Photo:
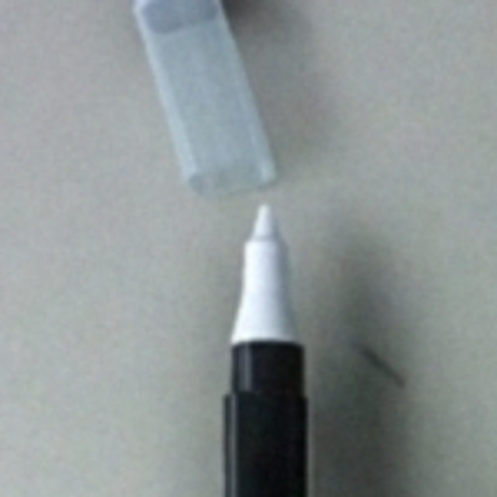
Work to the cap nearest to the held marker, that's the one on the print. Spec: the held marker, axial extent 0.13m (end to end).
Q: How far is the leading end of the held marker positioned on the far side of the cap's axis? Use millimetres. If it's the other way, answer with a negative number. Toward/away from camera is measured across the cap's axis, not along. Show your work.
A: Leading end at (266, 203), cap at (232, 178)
Gap along the axis ≈ 5.6 mm
Pushed straight in, it lands at (253, 161)
Its miss has a component of 11.9 px toward the camera
Scale that way ≈ 2.95 px/mm
Offset = 11.9 / 2.95 = 4.0 mm
So: -4.0
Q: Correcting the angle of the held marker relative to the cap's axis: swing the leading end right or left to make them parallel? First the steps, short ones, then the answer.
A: Leading end at (266, 203)
30 mm back along its center line: (267, 455)
If it were straight, that would be at (330, 449)
The difference has a component of 62.7 px left
At about 8.89 px/mm, that's 62.7 / 8.89 = 7.1 mm
Its tail end leans asin(7.1 / 30) = 14° that way, so its leading end points right
So: Left
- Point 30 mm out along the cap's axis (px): (294, 410)
